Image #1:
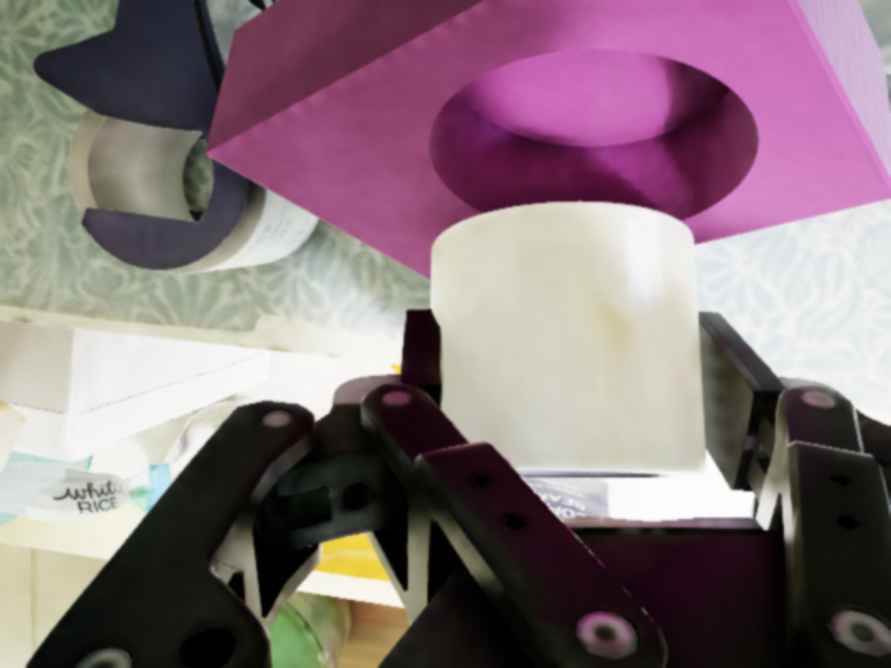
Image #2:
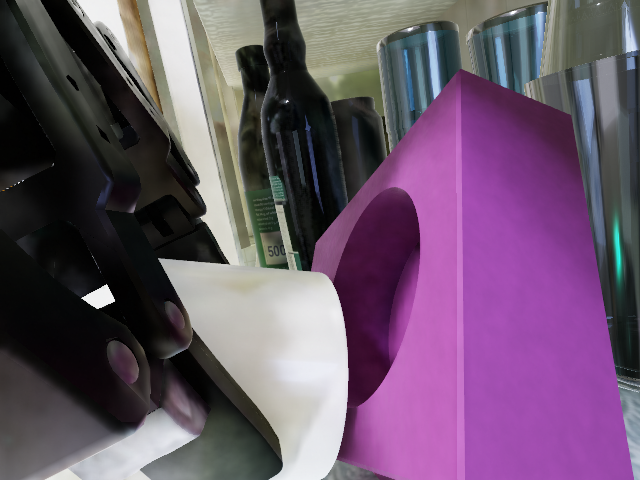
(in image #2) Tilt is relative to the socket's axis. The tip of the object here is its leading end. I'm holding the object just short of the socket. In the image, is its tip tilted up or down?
Up
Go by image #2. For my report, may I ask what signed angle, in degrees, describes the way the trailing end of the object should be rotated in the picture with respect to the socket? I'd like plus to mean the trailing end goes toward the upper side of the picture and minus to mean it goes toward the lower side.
+9.6°
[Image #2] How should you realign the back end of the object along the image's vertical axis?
Tilt it up
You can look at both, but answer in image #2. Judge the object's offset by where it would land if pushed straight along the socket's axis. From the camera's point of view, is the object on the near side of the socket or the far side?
The far side.
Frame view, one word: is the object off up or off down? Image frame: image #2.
down
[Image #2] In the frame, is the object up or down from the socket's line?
It's down from the line in the frame.
